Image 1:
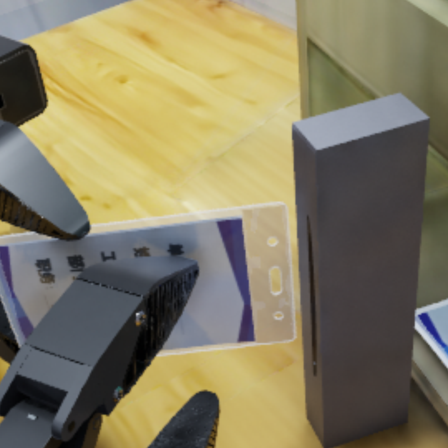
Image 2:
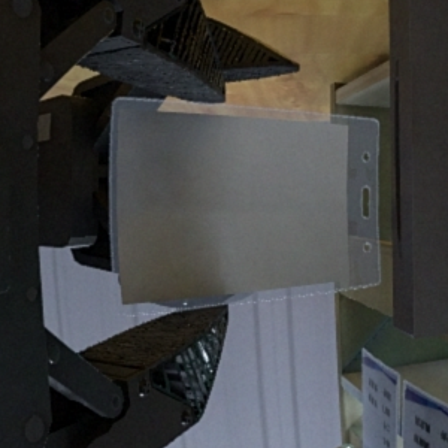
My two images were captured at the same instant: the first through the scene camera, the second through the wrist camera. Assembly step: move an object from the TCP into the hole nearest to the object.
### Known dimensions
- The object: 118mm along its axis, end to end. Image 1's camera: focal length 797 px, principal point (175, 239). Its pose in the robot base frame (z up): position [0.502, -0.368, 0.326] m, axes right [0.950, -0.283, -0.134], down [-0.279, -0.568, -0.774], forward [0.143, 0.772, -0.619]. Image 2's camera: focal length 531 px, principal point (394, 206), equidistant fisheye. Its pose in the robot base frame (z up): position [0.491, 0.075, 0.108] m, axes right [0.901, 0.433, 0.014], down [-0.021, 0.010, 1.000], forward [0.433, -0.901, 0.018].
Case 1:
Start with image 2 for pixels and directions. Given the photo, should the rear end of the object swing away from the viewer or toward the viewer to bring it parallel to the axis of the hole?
away
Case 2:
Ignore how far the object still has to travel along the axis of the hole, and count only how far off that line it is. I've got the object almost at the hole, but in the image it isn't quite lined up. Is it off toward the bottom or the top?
bottom
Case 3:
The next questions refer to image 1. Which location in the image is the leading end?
(292, 277)
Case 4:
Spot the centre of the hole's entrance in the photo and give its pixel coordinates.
(313, 305)
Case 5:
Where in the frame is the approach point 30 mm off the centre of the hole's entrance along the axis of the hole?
(245, 326)
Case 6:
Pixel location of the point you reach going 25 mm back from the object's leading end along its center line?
(230, 284)
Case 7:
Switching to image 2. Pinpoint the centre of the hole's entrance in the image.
(397, 158)
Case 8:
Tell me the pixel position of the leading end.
(379, 202)
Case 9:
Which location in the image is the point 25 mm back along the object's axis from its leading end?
(333, 203)
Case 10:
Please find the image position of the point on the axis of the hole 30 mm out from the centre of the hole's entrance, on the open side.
(334, 157)
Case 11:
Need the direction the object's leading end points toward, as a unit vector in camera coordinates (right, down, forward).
[0.75, -0.02, 0.66]
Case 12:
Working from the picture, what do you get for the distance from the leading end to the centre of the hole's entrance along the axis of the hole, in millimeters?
9
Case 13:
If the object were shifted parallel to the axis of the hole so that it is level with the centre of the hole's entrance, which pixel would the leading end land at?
(396, 201)
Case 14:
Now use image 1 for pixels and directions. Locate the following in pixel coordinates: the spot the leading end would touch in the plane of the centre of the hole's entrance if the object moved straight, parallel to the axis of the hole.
(313, 271)
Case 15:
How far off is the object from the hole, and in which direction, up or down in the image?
13 mm up
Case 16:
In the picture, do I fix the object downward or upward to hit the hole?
Fix it downward in the picture.
